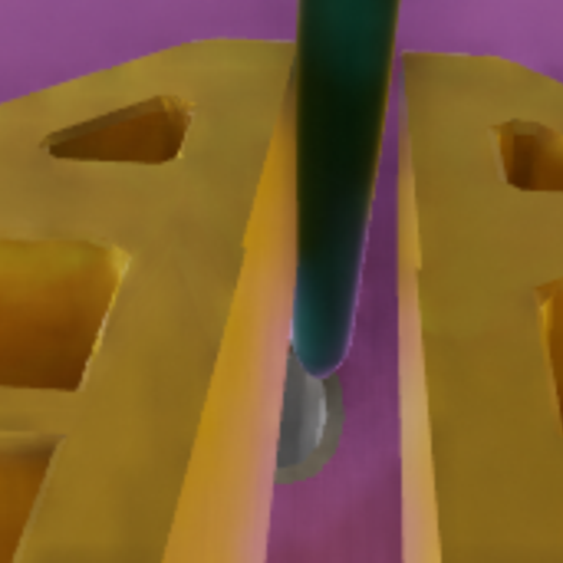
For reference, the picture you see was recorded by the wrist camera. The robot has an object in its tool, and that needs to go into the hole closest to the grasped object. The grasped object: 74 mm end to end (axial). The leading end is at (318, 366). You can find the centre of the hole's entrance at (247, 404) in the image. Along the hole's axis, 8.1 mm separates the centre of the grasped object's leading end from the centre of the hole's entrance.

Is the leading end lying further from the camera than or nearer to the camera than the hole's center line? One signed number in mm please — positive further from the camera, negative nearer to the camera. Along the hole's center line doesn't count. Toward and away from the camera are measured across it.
-2.1
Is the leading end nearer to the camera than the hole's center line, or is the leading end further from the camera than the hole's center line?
Nearer
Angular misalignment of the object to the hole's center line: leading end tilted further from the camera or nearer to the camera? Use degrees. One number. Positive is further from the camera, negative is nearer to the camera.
+2
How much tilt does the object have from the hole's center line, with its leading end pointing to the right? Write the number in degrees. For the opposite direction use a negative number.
+1
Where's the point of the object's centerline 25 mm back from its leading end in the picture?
(343, 74)
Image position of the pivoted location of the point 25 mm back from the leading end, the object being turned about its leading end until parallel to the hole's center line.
(352, 63)
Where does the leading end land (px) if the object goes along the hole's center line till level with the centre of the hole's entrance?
(310, 447)
